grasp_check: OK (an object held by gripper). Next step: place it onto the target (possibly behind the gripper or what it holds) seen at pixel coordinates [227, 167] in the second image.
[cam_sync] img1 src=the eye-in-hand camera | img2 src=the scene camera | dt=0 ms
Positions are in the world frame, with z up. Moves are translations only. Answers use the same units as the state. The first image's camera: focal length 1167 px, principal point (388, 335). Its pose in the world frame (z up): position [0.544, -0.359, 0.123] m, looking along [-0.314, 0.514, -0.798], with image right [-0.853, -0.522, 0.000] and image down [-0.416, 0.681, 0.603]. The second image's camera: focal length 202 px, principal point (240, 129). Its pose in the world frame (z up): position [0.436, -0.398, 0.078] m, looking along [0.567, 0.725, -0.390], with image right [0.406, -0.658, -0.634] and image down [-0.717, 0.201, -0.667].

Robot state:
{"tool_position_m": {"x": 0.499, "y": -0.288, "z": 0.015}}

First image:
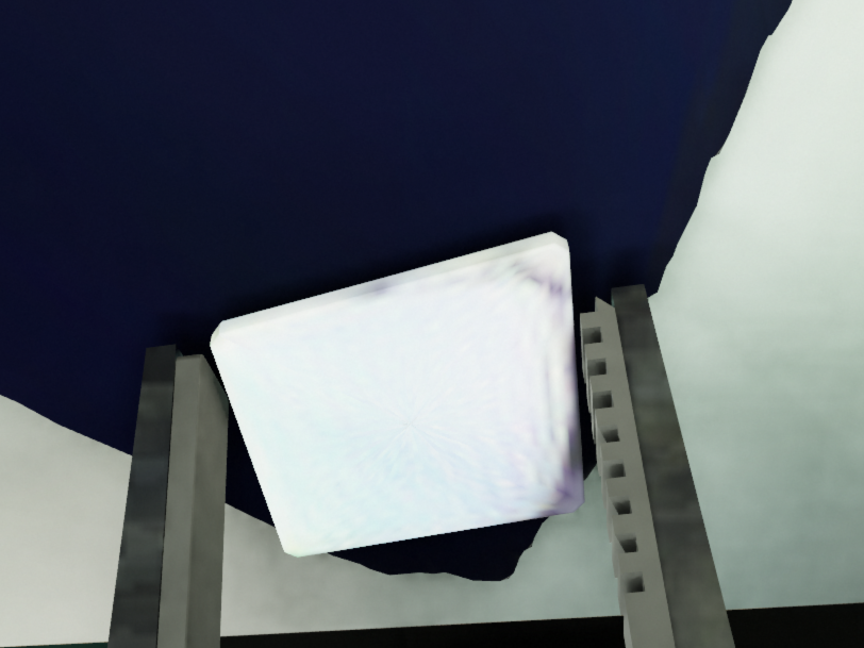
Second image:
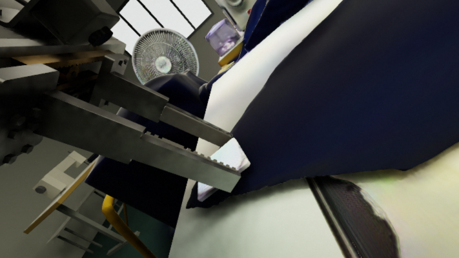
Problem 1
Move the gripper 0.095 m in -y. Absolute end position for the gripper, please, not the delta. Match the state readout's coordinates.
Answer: {"x": 0.499, "y": -0.383, "z": 0.015}
